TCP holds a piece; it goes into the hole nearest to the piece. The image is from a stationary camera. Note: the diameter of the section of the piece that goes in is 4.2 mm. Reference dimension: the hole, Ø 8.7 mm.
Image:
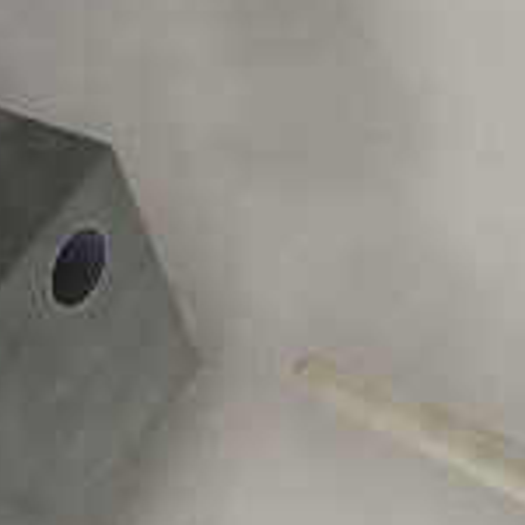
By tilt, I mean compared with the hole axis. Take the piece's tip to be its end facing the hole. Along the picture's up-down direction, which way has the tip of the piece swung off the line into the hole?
Upward
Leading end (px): [301, 368]
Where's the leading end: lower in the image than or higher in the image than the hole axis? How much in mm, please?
Lower, 0.8 mm
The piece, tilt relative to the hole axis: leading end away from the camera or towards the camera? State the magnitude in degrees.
Away, 7°
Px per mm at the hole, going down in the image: 9.8
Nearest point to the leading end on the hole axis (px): [277, 349]
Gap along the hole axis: 23.6 mm
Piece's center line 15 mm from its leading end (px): [439, 433]
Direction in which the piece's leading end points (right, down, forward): [-0.73, -0.30, 0.61]
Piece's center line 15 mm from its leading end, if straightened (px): [447, 429]
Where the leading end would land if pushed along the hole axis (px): [112, 289]
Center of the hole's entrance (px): [79, 267]
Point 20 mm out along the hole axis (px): [244, 335]
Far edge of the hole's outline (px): [101, 276]
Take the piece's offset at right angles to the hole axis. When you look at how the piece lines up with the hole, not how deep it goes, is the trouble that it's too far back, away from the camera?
Yes
